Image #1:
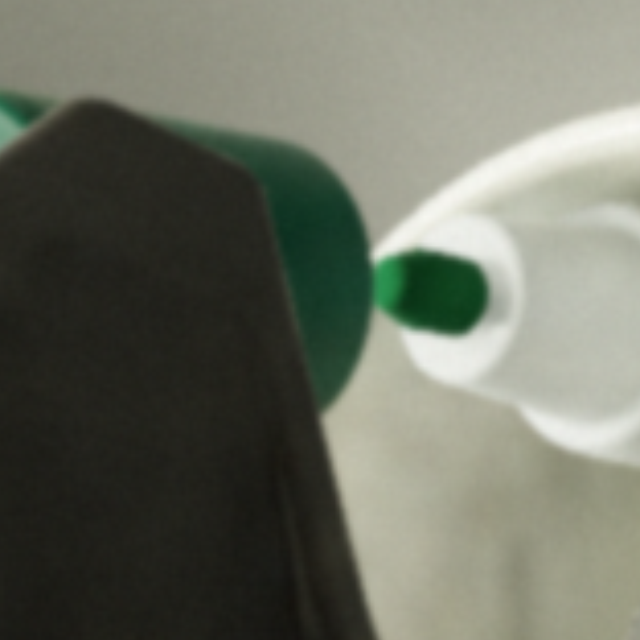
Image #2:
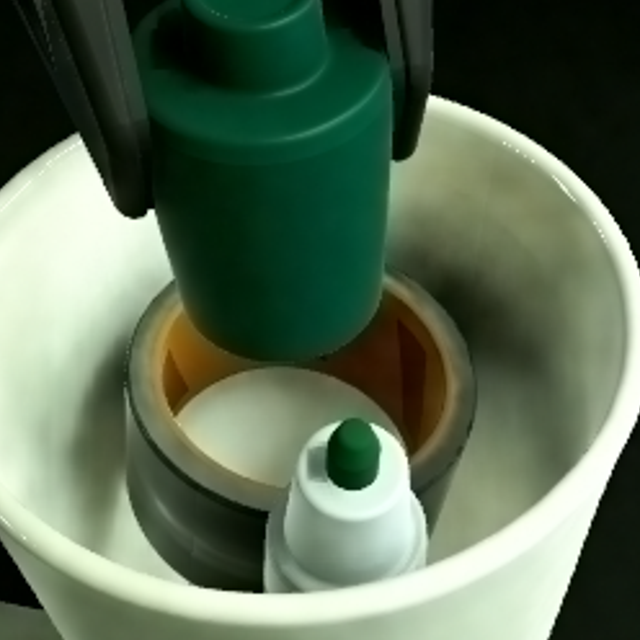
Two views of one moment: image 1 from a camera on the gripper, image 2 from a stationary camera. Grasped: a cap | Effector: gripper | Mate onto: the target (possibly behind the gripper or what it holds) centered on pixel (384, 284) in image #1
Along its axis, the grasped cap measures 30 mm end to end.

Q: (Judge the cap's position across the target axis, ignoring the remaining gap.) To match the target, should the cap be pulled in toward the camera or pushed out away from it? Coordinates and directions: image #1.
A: Pushed out

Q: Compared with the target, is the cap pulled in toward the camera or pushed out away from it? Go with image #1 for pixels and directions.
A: Pulled in

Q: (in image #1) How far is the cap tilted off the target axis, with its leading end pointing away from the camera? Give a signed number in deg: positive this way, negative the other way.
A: 1.0

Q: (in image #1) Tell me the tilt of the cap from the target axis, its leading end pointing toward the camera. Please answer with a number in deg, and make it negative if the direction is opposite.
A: -1.0
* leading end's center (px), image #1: (264, 290)
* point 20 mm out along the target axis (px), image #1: (158, 269)
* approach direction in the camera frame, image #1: [0.68, 0.05, 0.73]
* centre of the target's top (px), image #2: (354, 430)
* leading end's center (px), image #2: (282, 288)
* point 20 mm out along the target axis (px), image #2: (353, 287)
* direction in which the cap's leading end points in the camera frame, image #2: [-0.03, 0.64, 0.77]
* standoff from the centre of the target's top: 18 mm
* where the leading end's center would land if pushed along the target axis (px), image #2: (290, 413)
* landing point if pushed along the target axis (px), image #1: (461, 301)
